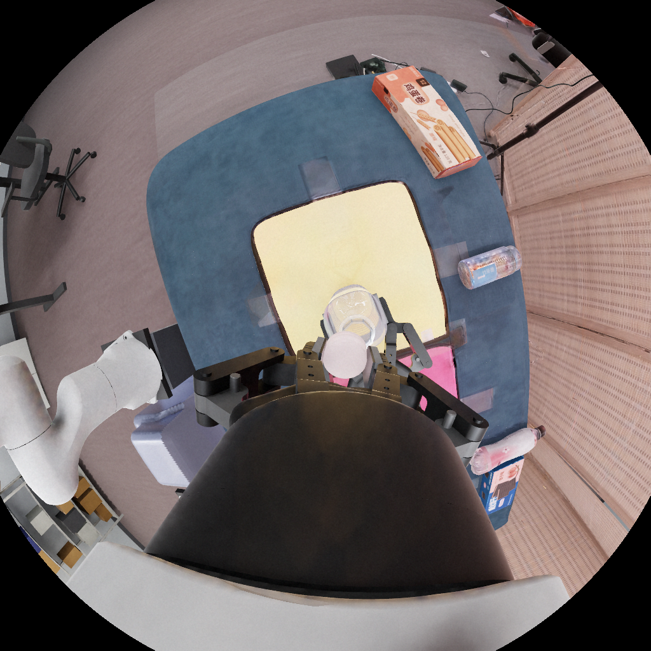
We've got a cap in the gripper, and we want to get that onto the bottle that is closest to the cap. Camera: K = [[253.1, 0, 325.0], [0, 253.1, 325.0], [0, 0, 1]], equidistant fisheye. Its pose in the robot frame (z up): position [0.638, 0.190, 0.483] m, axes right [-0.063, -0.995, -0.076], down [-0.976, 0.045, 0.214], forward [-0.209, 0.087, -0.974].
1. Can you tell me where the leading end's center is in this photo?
[345, 349]
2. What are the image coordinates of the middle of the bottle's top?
[357, 337]
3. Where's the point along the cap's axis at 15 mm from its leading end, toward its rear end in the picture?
[344, 359]
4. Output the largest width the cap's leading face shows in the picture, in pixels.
41 px
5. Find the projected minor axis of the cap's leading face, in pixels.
36 px
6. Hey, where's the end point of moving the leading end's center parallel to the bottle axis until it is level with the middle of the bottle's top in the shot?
[345, 345]
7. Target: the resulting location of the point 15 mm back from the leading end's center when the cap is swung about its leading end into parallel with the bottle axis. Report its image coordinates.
[345, 356]
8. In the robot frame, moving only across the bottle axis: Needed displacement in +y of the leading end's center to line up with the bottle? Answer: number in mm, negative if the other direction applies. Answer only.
-9.9
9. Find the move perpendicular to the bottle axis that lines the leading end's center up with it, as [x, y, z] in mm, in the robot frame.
[6.9, -9.9, 0.0]
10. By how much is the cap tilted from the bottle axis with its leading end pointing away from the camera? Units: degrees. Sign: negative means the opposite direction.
-10
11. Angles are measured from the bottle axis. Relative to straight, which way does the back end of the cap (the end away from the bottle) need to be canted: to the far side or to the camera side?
Camera side
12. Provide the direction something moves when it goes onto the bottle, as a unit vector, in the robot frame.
[0.00, 0.00, -1.00]
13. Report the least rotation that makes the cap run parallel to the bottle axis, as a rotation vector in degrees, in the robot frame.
[3, 10, 0]
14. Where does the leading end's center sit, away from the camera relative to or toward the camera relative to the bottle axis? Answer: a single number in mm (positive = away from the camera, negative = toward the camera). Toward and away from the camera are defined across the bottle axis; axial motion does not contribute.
6.4
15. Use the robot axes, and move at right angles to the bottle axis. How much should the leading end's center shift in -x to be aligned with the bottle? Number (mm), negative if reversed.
-6.9
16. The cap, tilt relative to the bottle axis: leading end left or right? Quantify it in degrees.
Right, 4 deg
